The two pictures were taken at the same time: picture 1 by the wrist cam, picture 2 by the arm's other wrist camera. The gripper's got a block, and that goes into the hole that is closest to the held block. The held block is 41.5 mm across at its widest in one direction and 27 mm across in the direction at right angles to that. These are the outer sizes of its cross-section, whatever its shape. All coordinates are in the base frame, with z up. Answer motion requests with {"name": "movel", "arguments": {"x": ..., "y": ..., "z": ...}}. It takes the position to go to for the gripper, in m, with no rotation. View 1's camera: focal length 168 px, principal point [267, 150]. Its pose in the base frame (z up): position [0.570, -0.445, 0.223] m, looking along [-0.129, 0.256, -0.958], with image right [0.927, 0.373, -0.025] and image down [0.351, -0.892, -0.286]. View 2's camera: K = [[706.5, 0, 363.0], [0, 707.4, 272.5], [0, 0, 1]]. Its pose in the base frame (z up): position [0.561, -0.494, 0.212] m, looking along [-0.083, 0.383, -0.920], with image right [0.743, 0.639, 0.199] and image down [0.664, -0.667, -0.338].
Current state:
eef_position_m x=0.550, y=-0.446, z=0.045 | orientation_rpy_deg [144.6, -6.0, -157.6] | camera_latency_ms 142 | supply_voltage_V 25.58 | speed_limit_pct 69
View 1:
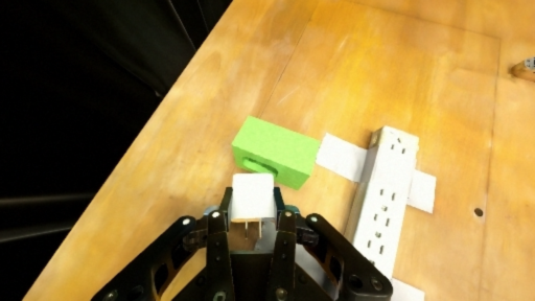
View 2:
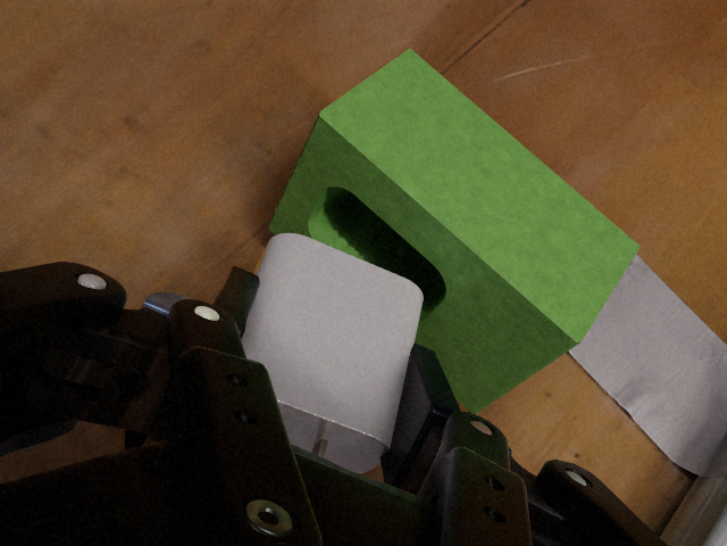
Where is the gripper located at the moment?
x=0.550, y=-0.446, z=0.045
